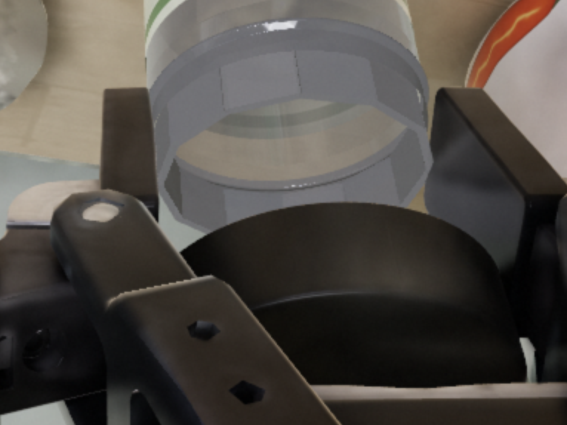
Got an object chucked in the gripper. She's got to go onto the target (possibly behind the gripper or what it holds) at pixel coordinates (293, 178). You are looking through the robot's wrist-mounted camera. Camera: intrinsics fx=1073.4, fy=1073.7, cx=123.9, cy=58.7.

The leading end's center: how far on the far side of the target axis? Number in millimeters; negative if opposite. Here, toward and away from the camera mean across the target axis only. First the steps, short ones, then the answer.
Leading end at [318, 315], target at [293, 178]
Gap along the axis ≈ 26.7 mm
Pushed straight on, it lands at [295, 157]
Its miss has a component of 20.3 px nearer to the camera
Scale that way ≈ 3.46 px/mm
Offset = 20.3 / 3.46 = 5.9 mm
Answer: -5.9

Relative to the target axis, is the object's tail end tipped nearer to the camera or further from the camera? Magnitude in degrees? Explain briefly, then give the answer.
If it were straight, the object would be seen about 65° from end-on
It's seen about 57° from end-on
Its tail end leans 65 - 57 = 8° nearer to the camera, so its leading end points further from the camera
Answer: Nearer, 8°

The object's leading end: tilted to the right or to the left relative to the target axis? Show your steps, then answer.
Leading end at [318, 315]
10 mm back along its center line: [329, 379]
If it were straight, that would be at [328, 384]
The difference has a component of 2.0 px to the right
At about 7.56 px/mm, that's 2.0 / 7.56 = 0.3 mm
Its tail end leans asin(0.3 / 10) = 2° that way, so its leading end points to the left
Answer: Left
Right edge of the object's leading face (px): [502, 291]
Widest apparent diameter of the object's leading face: 363 px
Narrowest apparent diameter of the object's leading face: 203 px
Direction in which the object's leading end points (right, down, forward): [-0.02, -0.68, 0.73]
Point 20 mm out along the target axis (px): [309, 291]
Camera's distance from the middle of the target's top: 17.5 cm
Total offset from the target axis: 5.9 mm
